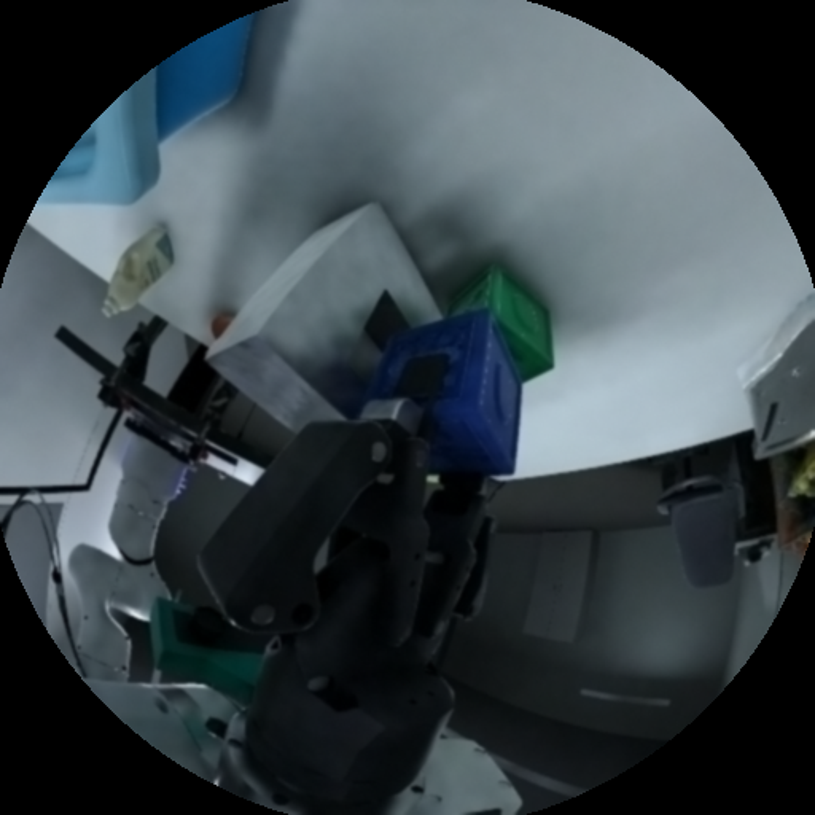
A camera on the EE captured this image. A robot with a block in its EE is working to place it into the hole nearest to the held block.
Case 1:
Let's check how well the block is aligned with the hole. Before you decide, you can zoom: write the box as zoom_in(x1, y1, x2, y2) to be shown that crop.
zoom_in(230, 170, 630, 570)
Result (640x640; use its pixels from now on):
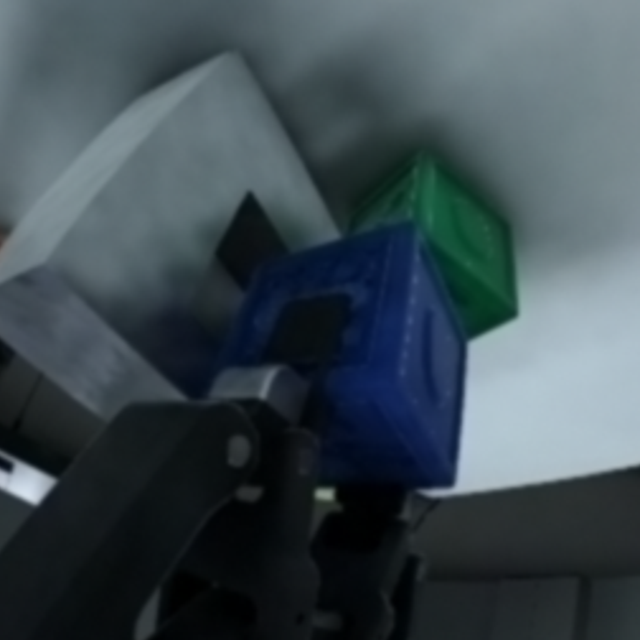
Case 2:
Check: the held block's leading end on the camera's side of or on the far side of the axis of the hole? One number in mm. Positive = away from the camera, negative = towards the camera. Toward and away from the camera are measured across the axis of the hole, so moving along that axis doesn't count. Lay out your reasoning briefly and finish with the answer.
Leading end at (278, 379), hole at (264, 298)
Gap along the axis ≈ 7.0 mm
Pushed straight in, it lands at (260, 379)
Its miss has a component of 11.0 px towards the camera
Scale that way ≈ 1.67 px/mm
Offset = 11.0 / 1.67 = 6.6 mm
Final answer: -6.6
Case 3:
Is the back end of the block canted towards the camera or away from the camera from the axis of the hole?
Towards
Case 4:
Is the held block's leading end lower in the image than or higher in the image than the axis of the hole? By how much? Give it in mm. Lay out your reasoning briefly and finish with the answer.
Leading end at (278, 379), hole at (264, 298)
Gap along the axis ≈ 7.0 mm
Pushed straight in, it lands at (260, 379)
Its miss has a component of 80.5 px down in the image
Scale that way ≈ 3.02 px/mm
Offset = 80.5 / 3.02 = 26.7 mm
Final answer: Lower, 26.7 mm
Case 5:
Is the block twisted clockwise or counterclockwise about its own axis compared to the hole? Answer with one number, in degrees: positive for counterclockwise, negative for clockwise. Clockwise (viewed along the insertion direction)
0
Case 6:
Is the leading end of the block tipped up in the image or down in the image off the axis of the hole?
Down
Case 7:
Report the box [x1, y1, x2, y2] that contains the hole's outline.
[186, 187, 315, 410]
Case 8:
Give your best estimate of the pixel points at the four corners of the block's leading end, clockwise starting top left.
(255, 262), (334, 360), (300, 489), (195, 407)
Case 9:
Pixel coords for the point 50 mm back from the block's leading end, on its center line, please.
(429, 362)
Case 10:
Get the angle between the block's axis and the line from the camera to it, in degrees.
54°
